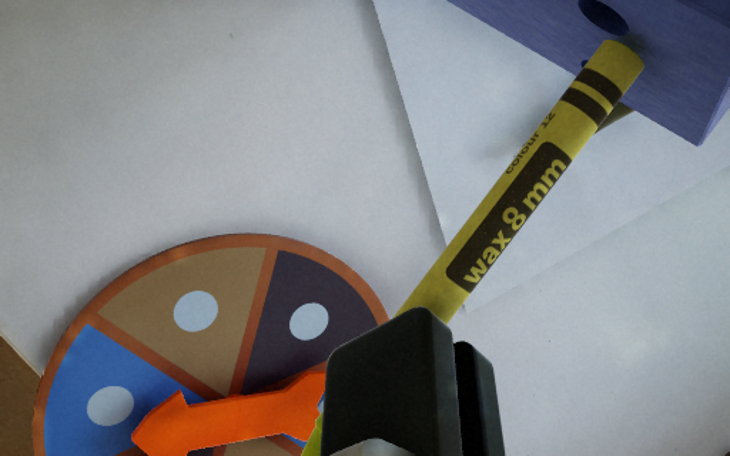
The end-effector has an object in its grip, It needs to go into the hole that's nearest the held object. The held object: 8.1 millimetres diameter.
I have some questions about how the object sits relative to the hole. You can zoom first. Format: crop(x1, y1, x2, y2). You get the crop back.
crop(500, 0, 730, 230)
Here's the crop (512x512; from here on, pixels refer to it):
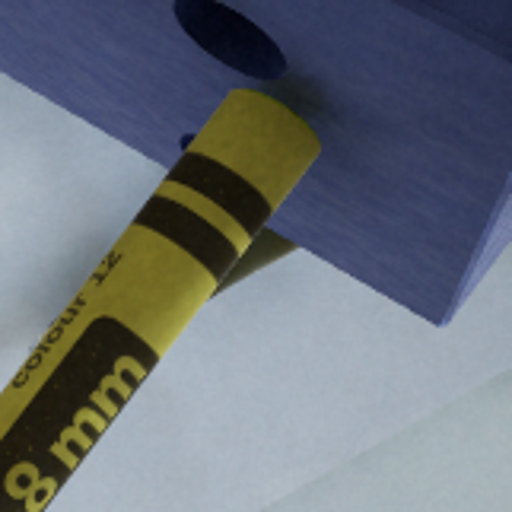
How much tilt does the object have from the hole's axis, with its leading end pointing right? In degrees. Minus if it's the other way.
+1
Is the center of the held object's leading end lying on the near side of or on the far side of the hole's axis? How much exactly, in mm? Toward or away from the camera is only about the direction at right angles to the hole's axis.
2.2 mm to the far side
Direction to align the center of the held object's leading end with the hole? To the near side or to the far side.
near side
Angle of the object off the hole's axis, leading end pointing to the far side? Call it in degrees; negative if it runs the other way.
-2
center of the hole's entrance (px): x=229, y=38
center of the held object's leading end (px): x=277, y=118
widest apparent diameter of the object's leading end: 109 px
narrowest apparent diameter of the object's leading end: 35 px
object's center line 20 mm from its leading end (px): x=113, y=332
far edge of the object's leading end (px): x=266, y=131
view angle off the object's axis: 73 degrees
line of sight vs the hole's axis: 69 degrees
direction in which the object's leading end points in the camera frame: [0.60, -0.80, -0.07]
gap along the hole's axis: 2.2 mm
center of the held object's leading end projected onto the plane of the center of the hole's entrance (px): x=294, y=95
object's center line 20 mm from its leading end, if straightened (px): x=118, y=334
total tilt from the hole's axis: 2 degrees
